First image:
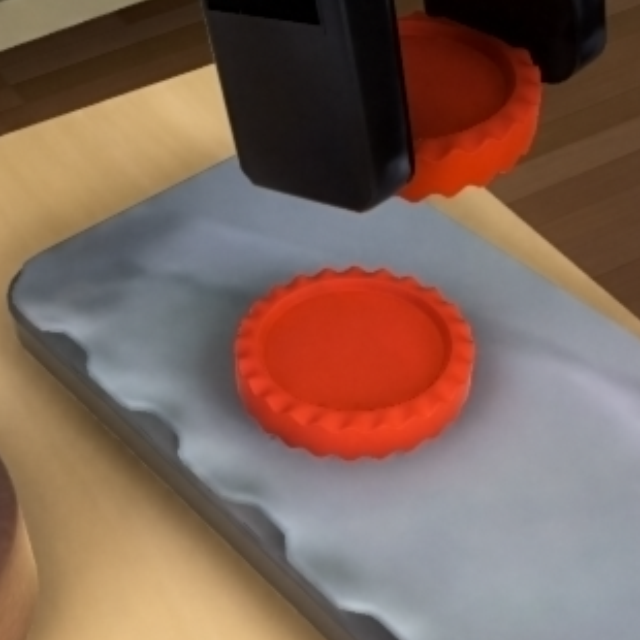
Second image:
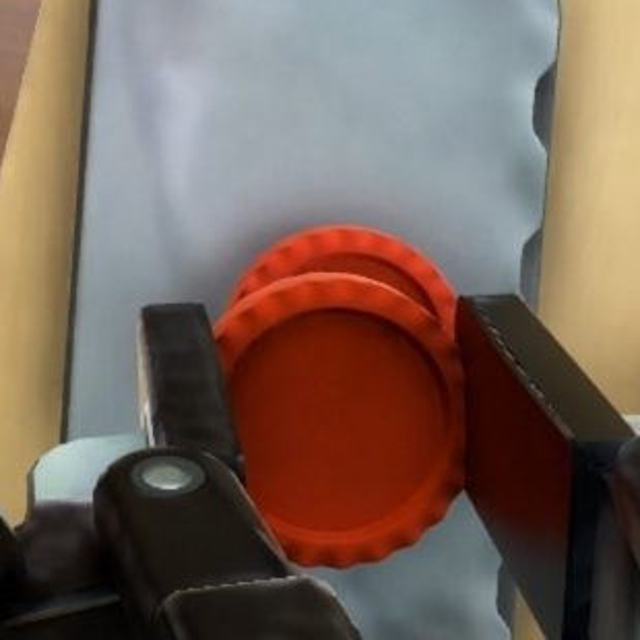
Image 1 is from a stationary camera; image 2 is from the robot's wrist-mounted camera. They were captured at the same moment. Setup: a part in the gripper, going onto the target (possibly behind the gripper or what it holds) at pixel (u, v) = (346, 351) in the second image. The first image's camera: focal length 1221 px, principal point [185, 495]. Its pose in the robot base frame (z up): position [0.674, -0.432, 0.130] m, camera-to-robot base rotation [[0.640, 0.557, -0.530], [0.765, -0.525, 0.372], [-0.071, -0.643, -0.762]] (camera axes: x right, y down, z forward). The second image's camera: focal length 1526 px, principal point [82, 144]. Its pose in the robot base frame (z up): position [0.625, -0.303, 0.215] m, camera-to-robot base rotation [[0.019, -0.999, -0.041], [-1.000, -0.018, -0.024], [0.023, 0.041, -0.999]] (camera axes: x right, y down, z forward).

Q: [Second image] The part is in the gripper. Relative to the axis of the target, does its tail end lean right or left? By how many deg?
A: 0°

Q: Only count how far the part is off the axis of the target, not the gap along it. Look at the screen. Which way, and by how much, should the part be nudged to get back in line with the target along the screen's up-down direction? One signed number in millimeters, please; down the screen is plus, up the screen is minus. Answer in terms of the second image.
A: -2 mm
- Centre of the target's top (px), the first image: [353, 340]
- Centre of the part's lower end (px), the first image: [398, 125]
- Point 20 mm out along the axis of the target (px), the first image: [359, 219]
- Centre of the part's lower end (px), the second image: [323, 412]
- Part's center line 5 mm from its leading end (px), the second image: [332, 423]
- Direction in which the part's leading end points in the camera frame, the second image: [-0.02, -0.06, 1.00]
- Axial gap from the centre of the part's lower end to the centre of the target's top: 28 mm
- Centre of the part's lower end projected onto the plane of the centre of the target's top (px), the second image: [284, 365]
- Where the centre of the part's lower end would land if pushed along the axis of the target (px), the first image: [385, 305]
